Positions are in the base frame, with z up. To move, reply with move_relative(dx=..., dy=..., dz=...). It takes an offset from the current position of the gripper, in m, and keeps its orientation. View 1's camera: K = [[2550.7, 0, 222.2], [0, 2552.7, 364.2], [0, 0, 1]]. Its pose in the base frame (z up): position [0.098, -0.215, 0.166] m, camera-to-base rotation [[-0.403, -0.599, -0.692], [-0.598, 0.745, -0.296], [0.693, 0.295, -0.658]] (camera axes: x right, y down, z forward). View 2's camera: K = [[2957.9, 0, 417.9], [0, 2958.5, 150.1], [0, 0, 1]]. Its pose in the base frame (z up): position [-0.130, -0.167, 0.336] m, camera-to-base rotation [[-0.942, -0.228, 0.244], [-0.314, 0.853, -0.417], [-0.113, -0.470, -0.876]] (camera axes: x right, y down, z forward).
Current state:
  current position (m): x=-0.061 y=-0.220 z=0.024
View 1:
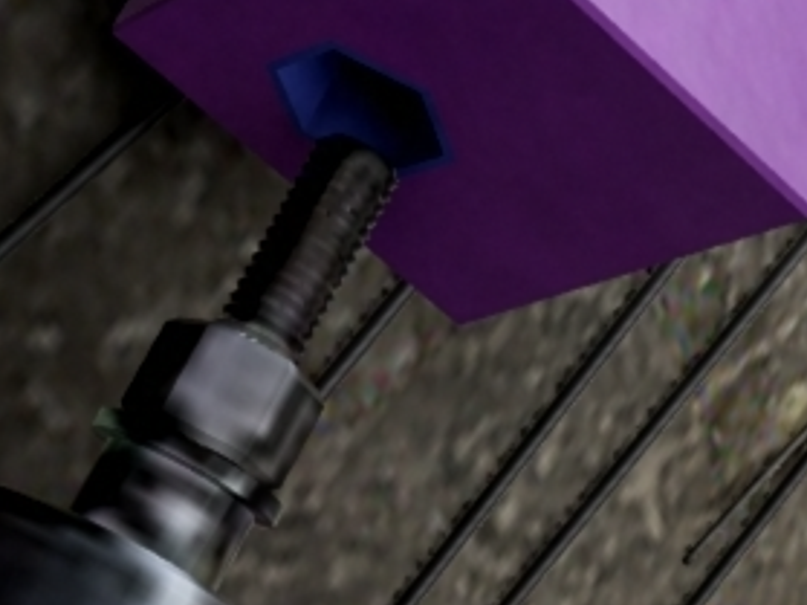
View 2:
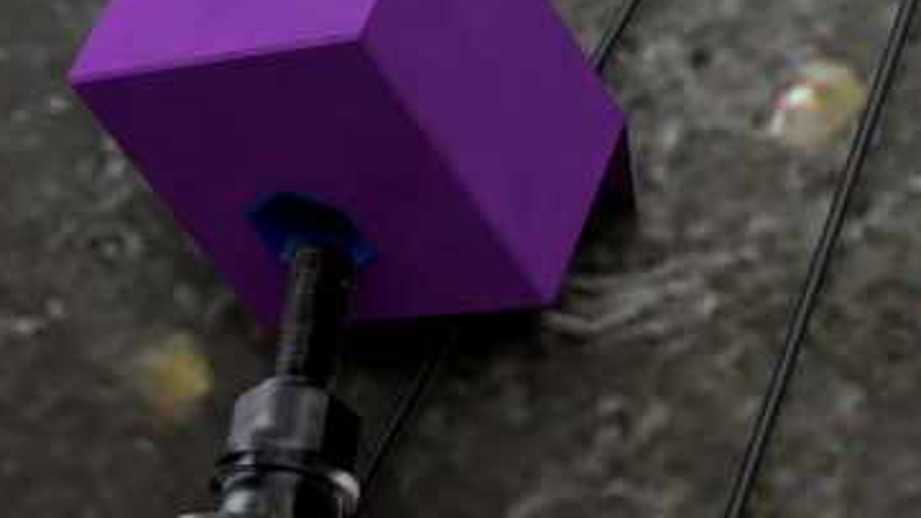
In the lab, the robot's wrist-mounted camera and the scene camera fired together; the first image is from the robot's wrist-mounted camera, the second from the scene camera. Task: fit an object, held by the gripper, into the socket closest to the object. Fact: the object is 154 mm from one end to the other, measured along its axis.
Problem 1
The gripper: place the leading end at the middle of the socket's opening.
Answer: move_relative(dx=0.003, dy=-0.002, dz=-0.001)
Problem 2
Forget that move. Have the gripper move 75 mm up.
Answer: move_relative(dx=0.000, dy=0.000, dz=0.075)
